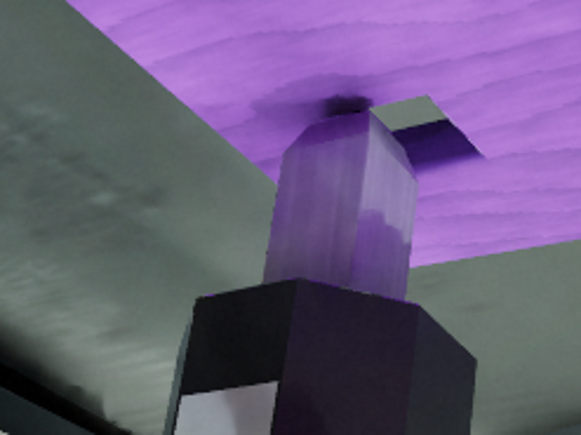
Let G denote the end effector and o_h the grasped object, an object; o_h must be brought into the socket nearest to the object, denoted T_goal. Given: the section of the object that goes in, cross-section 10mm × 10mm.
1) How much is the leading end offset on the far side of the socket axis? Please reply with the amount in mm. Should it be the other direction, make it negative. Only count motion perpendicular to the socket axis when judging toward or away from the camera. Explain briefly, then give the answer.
Leading end at [356, 135], socket at [404, 140]
Gap along the axis ≈ 2.5 mm
Pushed straight in, it lands at [359, 113]
Its miss has a component of 20.0 px closer to the camera
Scale that way ≈ 5.33 px/mm
Offset = 20.0 / 5.33 = 3.8 mm
So: -3.8
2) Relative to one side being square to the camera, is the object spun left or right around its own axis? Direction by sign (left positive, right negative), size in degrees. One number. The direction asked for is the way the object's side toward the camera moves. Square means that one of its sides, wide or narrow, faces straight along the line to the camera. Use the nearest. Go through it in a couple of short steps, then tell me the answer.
Across its leading end, its midline runs from [321, 144] to [391, 126]
Square to the camera, that would run from [315, 129] to [396, 141]
So it's rolled about 36° left
So: 36
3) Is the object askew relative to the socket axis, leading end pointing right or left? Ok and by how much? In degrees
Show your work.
Leading end at [356, 135]
20 mm back along its center line: [330, 313]
If it were straight, that would be at [327, 316]
The difference has a component of 3.0 px right
At about 10.66 px/mm, that's 3.0 / 10.66 = 0.3 mm
Its back end leans asin(0.3 / 20) = 1° that way, so its leading end points left
So: 1° left
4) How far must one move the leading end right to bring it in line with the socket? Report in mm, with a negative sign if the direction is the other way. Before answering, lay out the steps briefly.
Leading end at [356, 135], socket at [404, 140]
Gap along the axis ≈ 2.5 mm
Pushed straight in, it lands at [359, 113]
Its miss has a component of 48.1 px left
Scale that way ≈ 9.94 px/mm
Offset = 48.1 / 9.94 = 4.8 mm
So: 4.8
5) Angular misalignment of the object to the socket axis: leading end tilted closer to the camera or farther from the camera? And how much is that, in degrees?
2° farther
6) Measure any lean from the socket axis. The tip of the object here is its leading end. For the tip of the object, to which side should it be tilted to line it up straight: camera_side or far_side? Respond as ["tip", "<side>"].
["tip", "camera_side"]
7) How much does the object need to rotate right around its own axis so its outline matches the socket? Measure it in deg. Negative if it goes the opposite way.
-1
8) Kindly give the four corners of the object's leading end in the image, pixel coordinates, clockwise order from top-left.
[299, 122], [370, 103], [411, 148], [342, 165]
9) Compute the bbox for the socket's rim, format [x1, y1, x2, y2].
[325, 98, 482, 179]
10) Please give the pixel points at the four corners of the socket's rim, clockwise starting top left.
[325, 122], [425, 98], [482, 159], [384, 179]
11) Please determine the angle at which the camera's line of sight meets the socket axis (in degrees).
58
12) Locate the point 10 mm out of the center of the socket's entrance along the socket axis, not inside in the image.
[391, 226]
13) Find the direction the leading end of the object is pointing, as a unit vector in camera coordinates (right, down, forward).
[0.14, -0.89, 0.43]
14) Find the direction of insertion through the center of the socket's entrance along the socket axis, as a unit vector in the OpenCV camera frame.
[0.15, -0.91, 0.39]
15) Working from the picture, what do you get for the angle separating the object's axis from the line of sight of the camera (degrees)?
56
